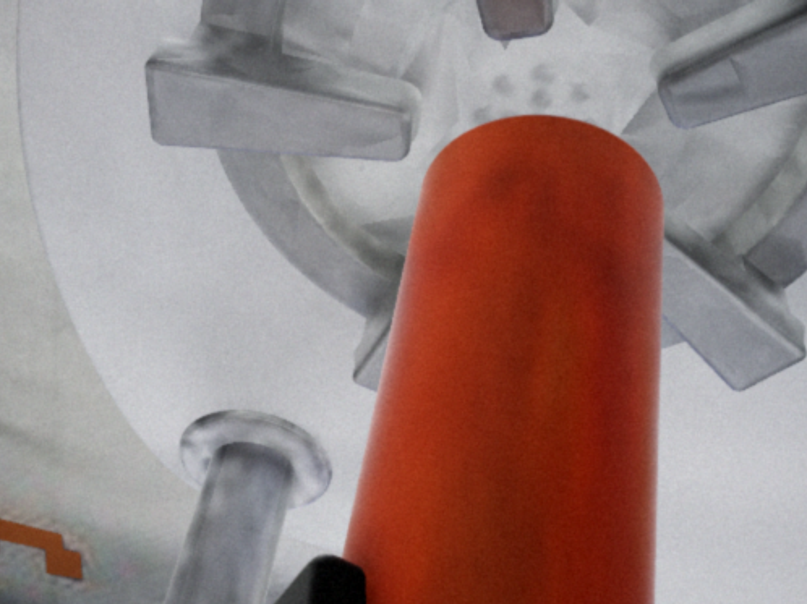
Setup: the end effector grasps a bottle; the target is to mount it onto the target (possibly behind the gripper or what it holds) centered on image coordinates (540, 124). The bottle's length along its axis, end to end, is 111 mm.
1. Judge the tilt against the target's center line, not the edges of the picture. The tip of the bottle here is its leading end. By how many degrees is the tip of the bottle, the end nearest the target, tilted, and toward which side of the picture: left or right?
2.9° to the right

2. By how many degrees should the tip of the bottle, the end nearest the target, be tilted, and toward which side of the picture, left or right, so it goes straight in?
2.9° to the left

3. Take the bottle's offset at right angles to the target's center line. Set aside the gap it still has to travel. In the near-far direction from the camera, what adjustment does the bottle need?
Move it farther from the camera.

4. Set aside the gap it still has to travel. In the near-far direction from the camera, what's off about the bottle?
It's too near the camera.

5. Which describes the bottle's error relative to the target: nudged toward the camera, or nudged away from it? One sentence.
It's nudged toward the camera.

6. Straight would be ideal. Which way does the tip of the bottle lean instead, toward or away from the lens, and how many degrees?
Toward the lens, 8.1°

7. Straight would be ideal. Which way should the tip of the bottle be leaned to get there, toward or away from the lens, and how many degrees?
Away from the lens, 8.1°

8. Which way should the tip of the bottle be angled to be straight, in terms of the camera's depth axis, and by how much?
Away from the camera, 8.1°
